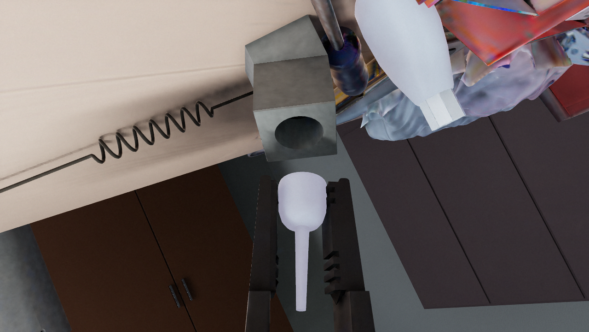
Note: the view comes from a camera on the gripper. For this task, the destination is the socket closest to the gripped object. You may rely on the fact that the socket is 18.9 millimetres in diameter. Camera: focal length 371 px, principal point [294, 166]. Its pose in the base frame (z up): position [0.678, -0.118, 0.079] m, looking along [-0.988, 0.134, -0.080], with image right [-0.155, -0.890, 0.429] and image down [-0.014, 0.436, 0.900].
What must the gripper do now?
Swing the gripped object's tail end 4.5° right, pivoting on its leading end. Move the gripped object 8.2 mm closer to the camera. Then push it straight in.

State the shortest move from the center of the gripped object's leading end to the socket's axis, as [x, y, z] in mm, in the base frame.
[6.6, -2.7, -4.0]

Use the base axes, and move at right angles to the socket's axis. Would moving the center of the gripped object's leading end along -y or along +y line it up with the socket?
-y

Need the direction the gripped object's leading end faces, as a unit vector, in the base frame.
[-0.55, -0.30, -0.78]

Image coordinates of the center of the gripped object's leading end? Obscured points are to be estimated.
[302, 184]

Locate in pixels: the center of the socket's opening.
[299, 133]

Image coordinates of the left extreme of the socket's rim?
[274, 135]

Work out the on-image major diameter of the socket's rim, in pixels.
49 px

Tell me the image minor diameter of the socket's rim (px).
33 px

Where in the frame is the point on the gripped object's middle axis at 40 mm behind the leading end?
[301, 293]

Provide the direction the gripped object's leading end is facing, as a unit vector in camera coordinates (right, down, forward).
[0.02, -0.82, 0.57]

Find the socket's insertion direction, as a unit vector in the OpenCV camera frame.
[-0.05, -0.80, 0.60]

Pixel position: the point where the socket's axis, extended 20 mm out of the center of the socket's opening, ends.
[302, 175]

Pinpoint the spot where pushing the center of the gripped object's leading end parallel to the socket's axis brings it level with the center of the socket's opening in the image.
[299, 147]
